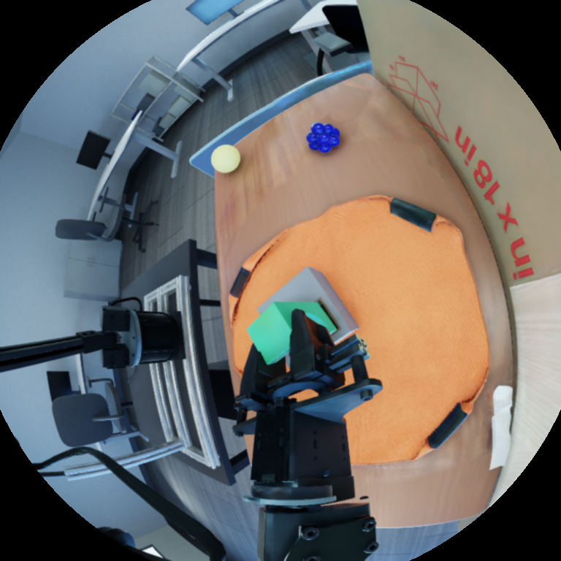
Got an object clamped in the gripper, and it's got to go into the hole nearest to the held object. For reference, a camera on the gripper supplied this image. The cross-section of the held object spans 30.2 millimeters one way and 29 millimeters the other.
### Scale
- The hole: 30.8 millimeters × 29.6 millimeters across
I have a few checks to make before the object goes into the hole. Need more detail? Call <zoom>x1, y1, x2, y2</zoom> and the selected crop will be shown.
<zoom>230, 260, 340, 370</zoom>
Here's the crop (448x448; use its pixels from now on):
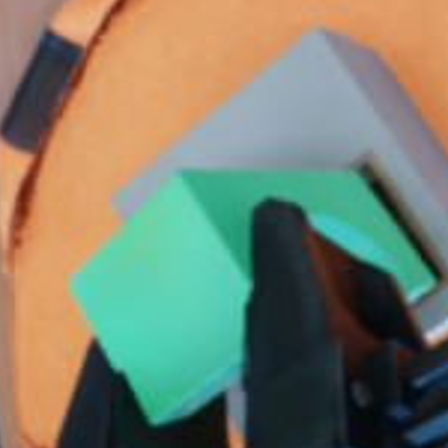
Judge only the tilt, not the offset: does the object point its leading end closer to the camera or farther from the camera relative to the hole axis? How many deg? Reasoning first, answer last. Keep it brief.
If it were straight, the object would be seen about 23° from end-on
It's seen about 28° from end-on
Its tail end leans 28 - 23 = 5° farther from the camera, so its leading end points closer to the camera
So: closer, 5°
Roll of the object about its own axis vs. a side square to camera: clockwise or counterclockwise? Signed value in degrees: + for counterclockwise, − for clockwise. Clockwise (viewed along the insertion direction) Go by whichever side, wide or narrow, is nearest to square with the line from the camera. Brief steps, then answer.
Across its leading end, its midline runs from (307, 214) to (383, 325)
Square to the camera, that would run from (331, 201) to (358, 336)
So it's rolled about 26° counterclockwise
So: 26
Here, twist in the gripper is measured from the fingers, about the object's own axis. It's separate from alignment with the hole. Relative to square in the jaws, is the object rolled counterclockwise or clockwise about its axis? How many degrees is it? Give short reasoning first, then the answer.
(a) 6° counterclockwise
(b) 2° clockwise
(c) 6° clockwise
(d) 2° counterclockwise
Across its leading end, its midline runs from (307, 214) to (383, 325)
Square in the fingers, that would run from (312, 210) to (378, 328)
So it's rolled about 6° counterclockwise
So: a
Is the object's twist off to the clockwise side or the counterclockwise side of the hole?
counterclockwise
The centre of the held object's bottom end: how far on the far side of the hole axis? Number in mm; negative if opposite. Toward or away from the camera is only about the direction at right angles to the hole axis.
-0.5
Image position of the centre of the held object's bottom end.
(344, 268)
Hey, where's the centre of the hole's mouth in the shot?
(348, 258)
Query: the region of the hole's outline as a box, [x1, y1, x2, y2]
[260, 160, 443, 353]
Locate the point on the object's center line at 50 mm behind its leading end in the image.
(200, 296)
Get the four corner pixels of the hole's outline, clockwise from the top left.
(260, 240), (367, 160), (443, 277), (328, 353)
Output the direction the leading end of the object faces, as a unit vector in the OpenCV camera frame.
[0.59, 0.09, 0.80]
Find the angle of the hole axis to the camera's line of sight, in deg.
22°
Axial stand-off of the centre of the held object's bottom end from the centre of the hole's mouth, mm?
3.9 mm
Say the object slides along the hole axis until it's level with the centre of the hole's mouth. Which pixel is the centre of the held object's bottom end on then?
(351, 267)
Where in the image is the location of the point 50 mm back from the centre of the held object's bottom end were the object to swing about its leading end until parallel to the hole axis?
(222, 289)
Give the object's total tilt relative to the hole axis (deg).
5°
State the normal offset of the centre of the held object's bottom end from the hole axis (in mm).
2.0 mm
